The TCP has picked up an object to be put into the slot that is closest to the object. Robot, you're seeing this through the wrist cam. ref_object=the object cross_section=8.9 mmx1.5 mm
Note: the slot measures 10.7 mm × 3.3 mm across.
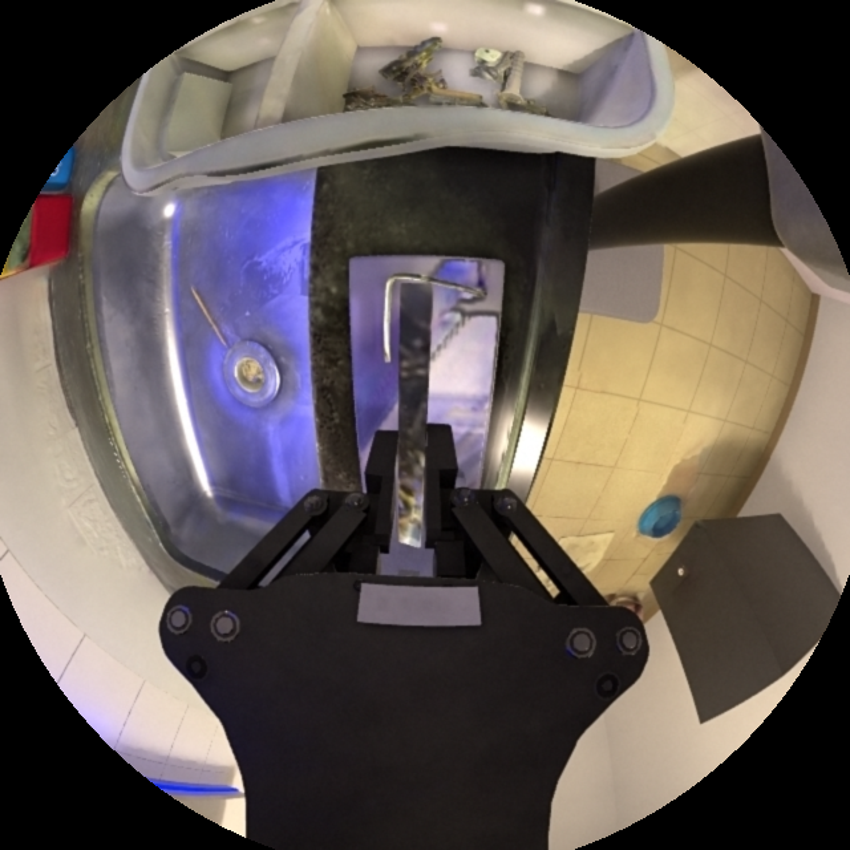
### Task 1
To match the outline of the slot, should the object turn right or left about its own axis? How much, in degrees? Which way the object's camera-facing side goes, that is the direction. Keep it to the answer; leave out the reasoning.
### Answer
Right, 14 degrees
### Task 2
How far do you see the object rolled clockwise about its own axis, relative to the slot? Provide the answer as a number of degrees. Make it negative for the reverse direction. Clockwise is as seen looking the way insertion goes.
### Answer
14
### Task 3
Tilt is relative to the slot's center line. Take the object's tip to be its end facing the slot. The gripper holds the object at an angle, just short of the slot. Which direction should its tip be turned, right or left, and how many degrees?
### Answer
Right, 2 degrees
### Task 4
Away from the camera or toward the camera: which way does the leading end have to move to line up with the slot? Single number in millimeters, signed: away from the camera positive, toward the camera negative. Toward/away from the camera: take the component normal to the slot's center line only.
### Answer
6
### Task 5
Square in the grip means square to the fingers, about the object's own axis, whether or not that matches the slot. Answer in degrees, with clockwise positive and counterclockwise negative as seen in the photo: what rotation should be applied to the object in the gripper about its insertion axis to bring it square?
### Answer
-20°
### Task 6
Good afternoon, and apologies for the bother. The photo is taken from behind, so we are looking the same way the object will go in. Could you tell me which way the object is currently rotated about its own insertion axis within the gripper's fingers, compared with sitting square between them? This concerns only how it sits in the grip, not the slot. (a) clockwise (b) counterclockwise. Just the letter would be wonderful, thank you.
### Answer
a
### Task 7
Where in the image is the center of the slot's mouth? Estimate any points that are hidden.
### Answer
(408, 572)
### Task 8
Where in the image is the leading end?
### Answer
(409, 544)
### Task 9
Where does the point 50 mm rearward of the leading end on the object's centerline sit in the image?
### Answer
(412, 432)
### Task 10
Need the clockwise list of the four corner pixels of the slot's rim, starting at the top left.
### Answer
(397, 568), (420, 570), (419, 576), (396, 574)
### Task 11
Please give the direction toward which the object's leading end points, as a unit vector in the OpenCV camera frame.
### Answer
[-0.04, 0.89, 0.46]
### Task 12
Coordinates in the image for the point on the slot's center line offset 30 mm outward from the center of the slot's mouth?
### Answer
(405, 530)
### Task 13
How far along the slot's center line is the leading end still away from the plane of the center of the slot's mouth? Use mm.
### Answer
28 mm
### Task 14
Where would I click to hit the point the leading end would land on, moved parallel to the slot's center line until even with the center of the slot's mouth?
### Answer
(411, 583)
